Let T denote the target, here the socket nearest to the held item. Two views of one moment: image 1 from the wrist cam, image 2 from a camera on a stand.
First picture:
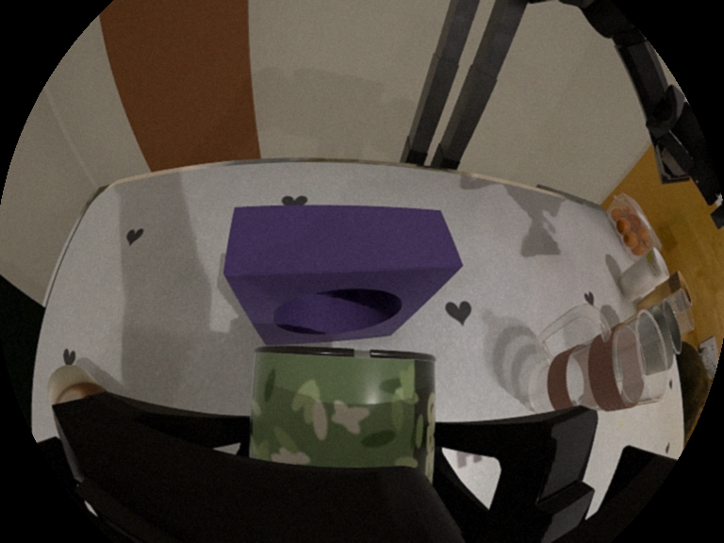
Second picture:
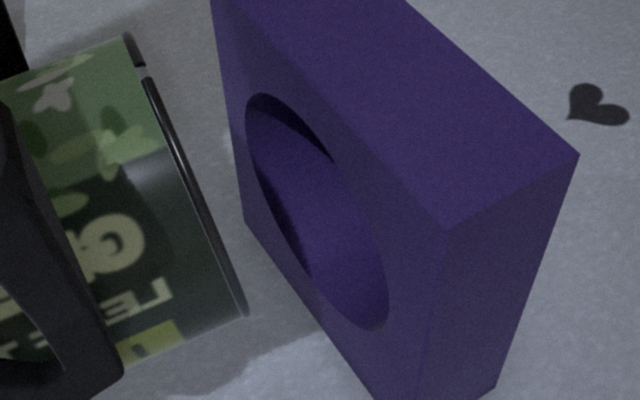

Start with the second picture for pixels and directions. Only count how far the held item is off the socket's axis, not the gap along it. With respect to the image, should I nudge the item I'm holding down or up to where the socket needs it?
down

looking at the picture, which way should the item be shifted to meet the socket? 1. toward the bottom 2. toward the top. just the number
1

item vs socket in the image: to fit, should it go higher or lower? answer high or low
low

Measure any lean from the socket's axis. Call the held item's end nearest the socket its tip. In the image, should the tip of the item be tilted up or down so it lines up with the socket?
up

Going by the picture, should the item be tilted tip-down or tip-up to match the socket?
tip-up

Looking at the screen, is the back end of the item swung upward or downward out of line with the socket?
upward

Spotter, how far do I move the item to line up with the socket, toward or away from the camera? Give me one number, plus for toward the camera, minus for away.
-24.0 mm

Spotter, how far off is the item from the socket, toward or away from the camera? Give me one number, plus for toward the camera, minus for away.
+24.0 mm

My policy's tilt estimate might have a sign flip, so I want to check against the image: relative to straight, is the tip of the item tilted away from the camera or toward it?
The tip is tilted toward the camera.

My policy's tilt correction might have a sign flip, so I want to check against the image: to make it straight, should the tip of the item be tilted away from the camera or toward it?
The tip should be tilted away from the camera.
